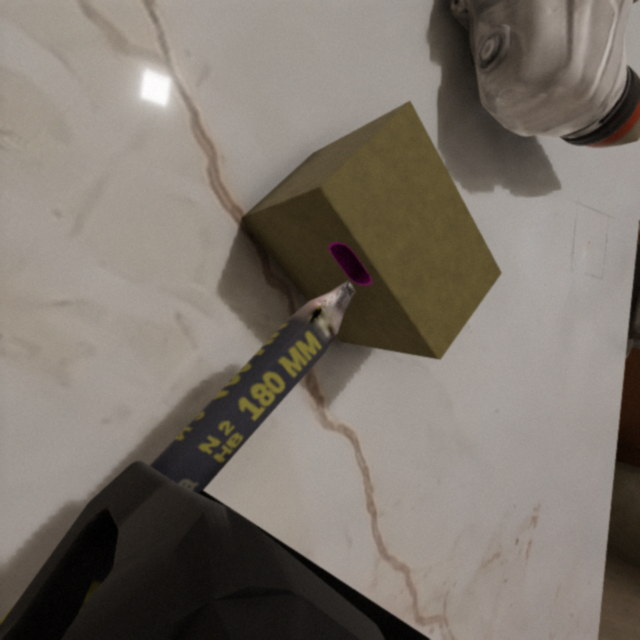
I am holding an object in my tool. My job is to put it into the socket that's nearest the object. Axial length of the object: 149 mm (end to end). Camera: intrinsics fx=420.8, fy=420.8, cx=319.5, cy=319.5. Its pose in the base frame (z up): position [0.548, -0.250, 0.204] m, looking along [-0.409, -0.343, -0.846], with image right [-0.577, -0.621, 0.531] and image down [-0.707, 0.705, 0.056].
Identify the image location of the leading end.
x=351, y=286
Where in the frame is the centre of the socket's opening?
x=350, y=264
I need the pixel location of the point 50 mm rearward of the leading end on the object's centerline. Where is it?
x=223, y=426
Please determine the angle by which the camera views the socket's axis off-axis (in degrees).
61.6 degrees
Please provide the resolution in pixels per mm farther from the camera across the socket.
1.5
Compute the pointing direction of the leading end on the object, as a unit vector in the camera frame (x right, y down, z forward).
[0.64, -0.70, 0.32]
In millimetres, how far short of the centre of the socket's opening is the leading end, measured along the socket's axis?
11.4 mm
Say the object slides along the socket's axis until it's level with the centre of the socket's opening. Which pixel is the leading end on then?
x=375, y=259
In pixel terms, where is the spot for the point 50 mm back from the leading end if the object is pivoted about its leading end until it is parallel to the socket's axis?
x=226, y=428
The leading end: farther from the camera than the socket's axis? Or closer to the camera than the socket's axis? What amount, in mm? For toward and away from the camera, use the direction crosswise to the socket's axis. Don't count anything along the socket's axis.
Closer, 12.1 mm
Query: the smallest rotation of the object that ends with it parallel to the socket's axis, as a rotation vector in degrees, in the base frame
[2, 0, 0]
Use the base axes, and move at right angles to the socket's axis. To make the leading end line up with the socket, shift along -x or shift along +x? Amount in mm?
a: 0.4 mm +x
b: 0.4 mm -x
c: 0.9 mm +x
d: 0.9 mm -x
d
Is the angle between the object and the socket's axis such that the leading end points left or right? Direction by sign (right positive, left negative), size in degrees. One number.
1.1
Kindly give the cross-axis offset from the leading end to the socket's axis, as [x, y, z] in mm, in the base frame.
[-0.9, 0.0, -12.9]
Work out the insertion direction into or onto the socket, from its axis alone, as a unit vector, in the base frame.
[0.00, -1.00, 0.00]
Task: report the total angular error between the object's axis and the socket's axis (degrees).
1.7 degrees
